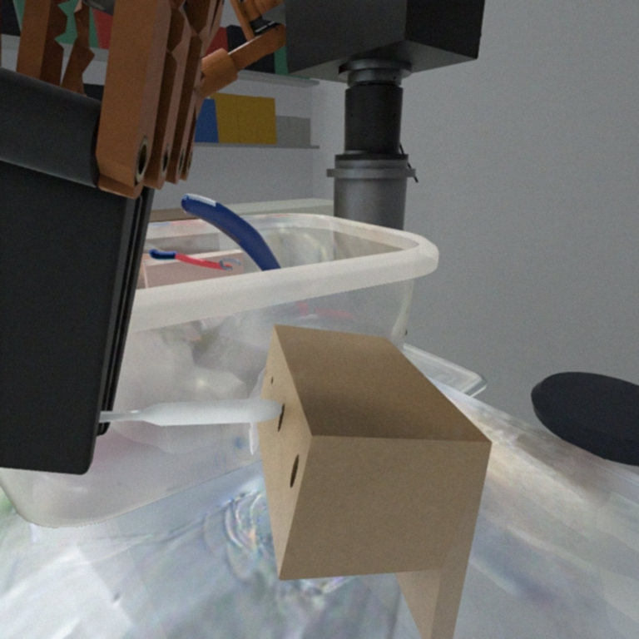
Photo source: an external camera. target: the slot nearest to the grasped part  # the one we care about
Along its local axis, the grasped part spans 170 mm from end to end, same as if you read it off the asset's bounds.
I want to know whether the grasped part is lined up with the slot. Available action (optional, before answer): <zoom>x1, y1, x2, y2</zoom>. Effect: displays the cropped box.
<zoom>180, 340, 320, 480</zoom>
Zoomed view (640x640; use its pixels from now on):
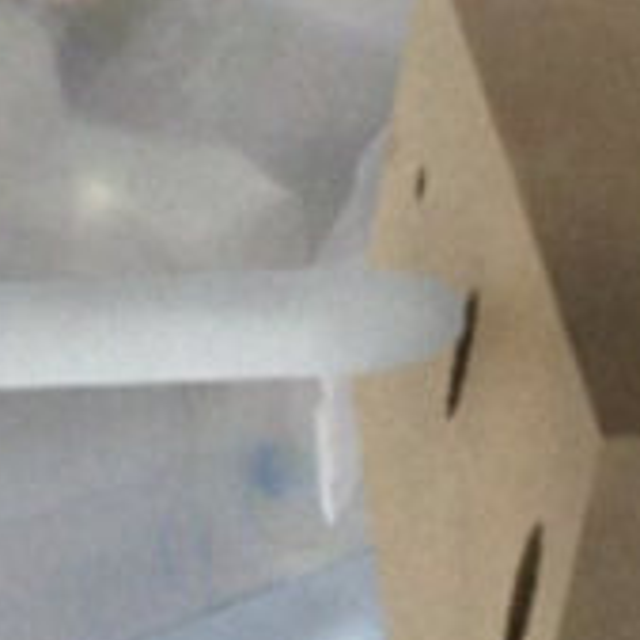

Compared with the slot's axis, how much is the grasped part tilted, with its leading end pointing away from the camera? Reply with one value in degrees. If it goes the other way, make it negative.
-5

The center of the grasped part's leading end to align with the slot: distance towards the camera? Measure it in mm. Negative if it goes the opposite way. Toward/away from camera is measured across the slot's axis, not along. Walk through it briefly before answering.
Leading end at (464, 316), slot at (462, 354)
Gap along the axis ≈ 0.5 mm
Pushed straight in, it lands at (471, 317)
Its miss has a component of 7.0 px towards the camera
Scale that way ≈ 3.58 px/mm
Offset = 7.0 / 3.58 = 2.0 mm
=> -2.0

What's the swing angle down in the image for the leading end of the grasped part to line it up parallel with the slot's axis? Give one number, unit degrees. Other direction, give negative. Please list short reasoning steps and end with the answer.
Leading end at (464, 316)
20 mm back along its center line: (114, 331)
If it were straight, that would be at (116, 297)
The difference has a component of 34.3 px down in the image
At about 18.32 px/mm, that's 34.3 / 18.32 = 1.9 mm
Its tail end leans asin(1.9 / 20) = 5° that way, so its leading end points up in the image
=> 5

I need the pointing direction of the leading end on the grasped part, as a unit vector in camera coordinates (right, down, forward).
[0.98, 0.01, 0.22]
